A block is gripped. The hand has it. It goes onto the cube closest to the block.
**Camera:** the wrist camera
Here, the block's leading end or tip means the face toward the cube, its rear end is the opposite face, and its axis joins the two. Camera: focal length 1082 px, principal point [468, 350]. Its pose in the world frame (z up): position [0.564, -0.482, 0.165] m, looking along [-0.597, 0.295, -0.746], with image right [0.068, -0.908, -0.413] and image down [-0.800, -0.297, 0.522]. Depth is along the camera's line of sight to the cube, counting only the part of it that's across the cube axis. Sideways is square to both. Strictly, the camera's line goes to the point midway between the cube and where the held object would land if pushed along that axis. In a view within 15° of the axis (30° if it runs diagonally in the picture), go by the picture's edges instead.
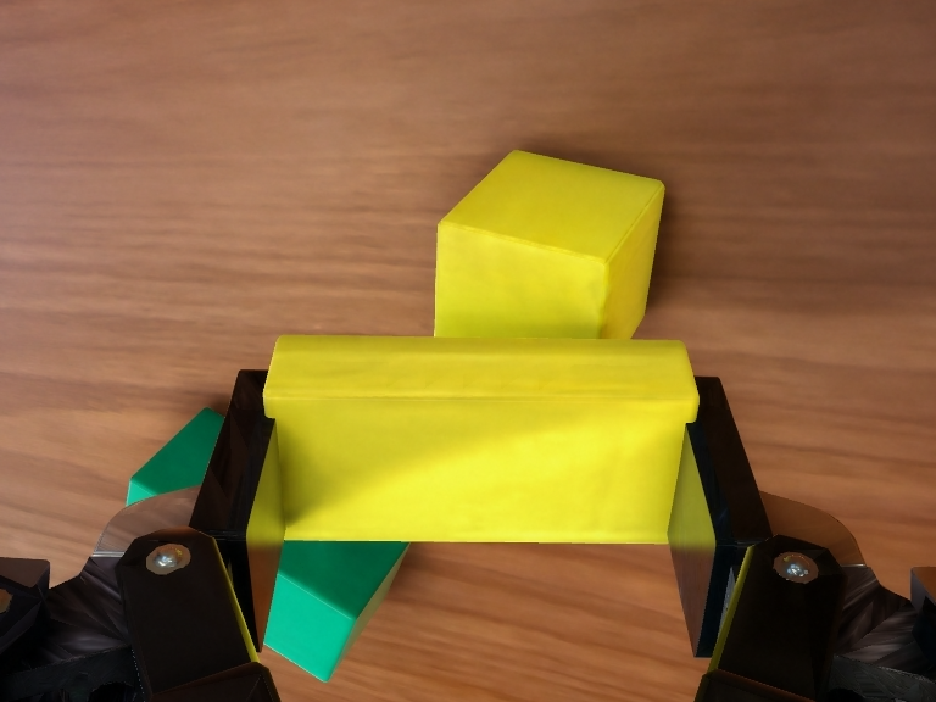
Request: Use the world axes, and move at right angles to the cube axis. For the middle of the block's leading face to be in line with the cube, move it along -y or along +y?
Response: +y
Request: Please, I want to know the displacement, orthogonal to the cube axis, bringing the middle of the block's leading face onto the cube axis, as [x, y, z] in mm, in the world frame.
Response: [8.9, 0.9, 0.0]
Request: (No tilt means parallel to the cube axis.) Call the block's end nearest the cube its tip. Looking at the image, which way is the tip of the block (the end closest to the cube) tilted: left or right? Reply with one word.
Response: left
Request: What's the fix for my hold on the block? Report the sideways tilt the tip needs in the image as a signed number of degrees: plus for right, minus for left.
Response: 21.6°
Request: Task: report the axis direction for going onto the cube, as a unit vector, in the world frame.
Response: [0.00, 0.00, -1.00]
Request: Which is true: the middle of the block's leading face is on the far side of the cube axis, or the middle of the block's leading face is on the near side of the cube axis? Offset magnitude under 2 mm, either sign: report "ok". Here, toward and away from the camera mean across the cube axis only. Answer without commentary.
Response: Far side
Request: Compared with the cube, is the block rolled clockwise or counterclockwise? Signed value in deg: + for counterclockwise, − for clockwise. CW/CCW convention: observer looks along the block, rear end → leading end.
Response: +0.3
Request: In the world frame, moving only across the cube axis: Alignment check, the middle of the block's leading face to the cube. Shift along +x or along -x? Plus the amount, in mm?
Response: 8.9 mm +x
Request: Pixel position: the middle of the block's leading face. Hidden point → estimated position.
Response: [479, 410]
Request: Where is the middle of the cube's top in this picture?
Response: [513, 317]
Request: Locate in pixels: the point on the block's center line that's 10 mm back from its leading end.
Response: [479, 452]
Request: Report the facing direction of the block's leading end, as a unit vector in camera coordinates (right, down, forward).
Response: [0.00, -0.58, 0.82]
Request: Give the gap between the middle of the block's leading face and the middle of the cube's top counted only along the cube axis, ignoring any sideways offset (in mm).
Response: 14.0
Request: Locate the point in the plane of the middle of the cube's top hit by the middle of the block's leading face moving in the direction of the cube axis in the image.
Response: [513, 362]
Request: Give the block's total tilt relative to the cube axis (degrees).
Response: 24.6
